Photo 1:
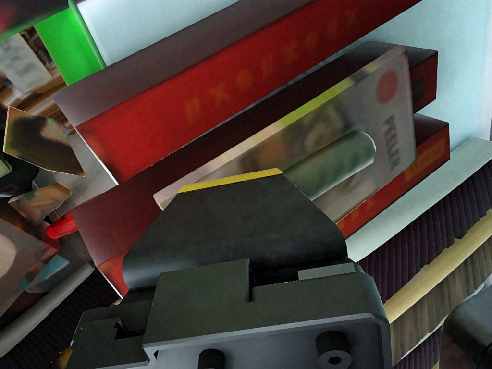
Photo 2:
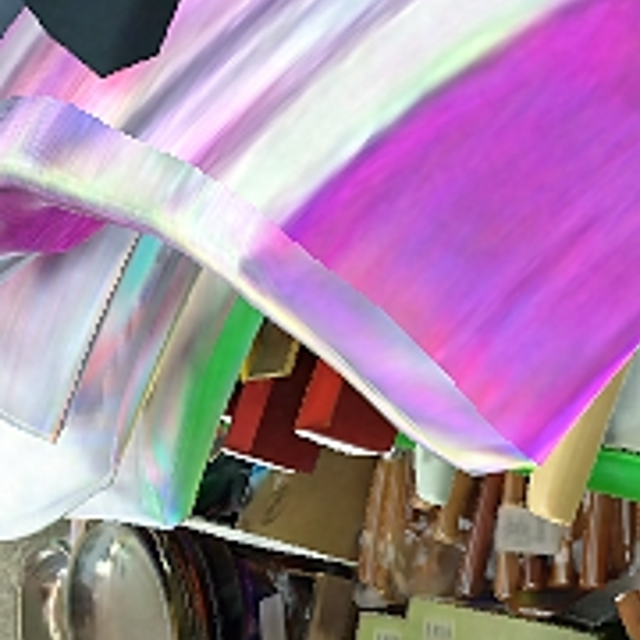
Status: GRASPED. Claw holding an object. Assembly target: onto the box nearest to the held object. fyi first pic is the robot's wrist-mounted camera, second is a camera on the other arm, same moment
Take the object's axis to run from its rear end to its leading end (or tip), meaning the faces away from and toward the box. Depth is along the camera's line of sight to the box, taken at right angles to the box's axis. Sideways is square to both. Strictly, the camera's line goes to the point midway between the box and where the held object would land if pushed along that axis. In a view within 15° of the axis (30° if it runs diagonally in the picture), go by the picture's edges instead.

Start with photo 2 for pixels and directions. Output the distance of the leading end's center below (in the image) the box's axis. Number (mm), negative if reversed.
1.8
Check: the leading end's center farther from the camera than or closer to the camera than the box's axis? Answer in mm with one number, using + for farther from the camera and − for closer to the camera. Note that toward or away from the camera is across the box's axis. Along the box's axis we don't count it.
1.5
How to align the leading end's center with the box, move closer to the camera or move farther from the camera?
Closer
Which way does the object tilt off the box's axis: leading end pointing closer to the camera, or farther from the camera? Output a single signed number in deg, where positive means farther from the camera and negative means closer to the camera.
-0.5
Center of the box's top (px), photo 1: (300,166)
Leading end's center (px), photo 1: (307,170)
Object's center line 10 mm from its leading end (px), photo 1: (321,177)
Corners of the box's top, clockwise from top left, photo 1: (97,267), (438,49), (438,97), (130,311)
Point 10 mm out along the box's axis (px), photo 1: (313,173)
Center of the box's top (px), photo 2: (303,267)
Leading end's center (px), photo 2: (291,264)
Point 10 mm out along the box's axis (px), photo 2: (291,261)
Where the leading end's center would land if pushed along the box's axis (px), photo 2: (300,270)
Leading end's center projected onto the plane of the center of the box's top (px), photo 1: (297,164)
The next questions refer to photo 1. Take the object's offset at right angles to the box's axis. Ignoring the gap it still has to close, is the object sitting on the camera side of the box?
Yes
